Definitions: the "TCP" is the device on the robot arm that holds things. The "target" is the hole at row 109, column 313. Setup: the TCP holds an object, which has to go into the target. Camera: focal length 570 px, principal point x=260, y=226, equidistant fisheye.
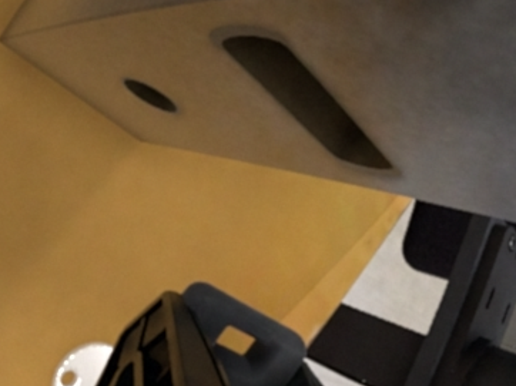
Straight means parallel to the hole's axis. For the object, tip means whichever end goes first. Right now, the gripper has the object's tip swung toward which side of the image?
Right
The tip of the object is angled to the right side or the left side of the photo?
It is angled to the right side.
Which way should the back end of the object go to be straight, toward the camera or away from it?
Toward the camera, by 14°.
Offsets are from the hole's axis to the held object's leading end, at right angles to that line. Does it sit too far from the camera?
Yes.
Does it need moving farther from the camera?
No.
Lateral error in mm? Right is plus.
6 mm
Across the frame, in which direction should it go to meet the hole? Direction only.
left
